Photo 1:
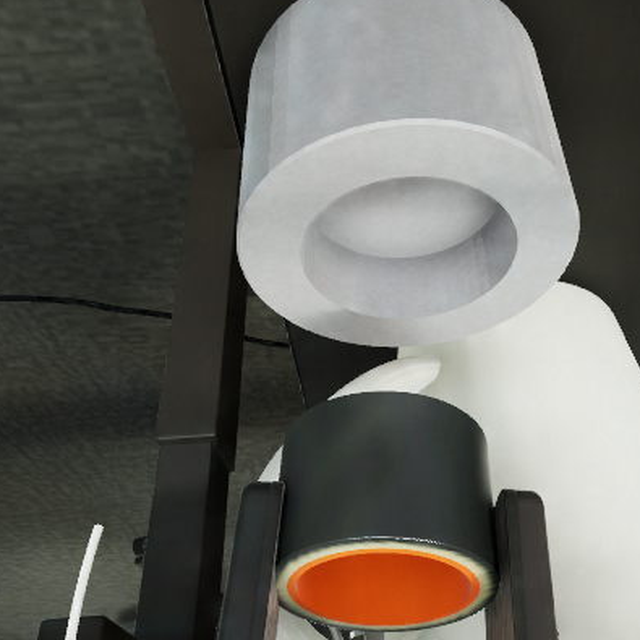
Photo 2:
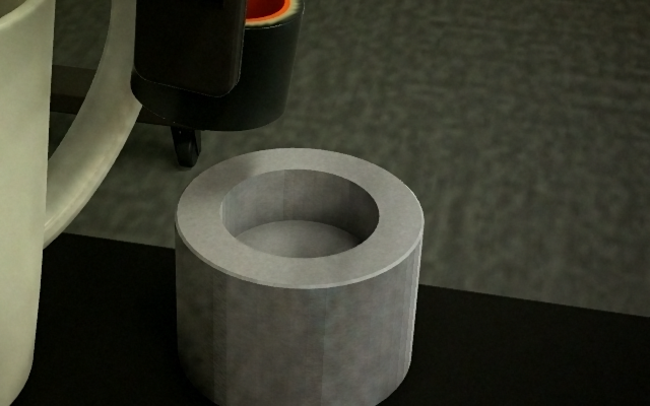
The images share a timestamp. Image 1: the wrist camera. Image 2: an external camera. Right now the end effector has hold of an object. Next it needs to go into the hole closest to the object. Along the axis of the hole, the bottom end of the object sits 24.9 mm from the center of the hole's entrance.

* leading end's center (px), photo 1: [385, 450]
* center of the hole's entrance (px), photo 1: [409, 255]
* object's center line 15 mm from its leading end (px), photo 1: [384, 529]
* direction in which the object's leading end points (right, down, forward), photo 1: [-0.01, -0.74, 0.67]
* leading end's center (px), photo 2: [209, 92]
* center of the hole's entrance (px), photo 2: [299, 211]
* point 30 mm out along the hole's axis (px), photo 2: [303, 99]
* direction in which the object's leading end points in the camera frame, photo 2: [-0.17, 0.84, 0.52]
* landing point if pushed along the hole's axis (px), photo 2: [209, 184]
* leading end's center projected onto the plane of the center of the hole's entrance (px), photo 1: [379, 334]
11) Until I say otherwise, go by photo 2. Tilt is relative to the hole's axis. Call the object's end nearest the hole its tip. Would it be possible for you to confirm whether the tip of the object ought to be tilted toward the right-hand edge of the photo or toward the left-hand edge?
It ought to be tilted toward the right-hand edge.
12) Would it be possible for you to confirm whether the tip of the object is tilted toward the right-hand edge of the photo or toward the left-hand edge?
It is tilted toward the left-hand edge.
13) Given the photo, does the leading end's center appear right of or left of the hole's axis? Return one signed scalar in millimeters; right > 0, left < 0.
-21.3
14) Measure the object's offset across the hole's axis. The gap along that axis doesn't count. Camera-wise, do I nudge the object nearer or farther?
nearer
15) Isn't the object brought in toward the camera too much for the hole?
No
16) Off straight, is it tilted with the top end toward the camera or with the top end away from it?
Top away
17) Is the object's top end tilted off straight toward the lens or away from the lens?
Away from the lens, 1.7 degrees.
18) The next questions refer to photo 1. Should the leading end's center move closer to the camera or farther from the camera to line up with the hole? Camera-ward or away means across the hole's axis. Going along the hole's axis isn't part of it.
closer
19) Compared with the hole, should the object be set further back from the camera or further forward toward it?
Further forward
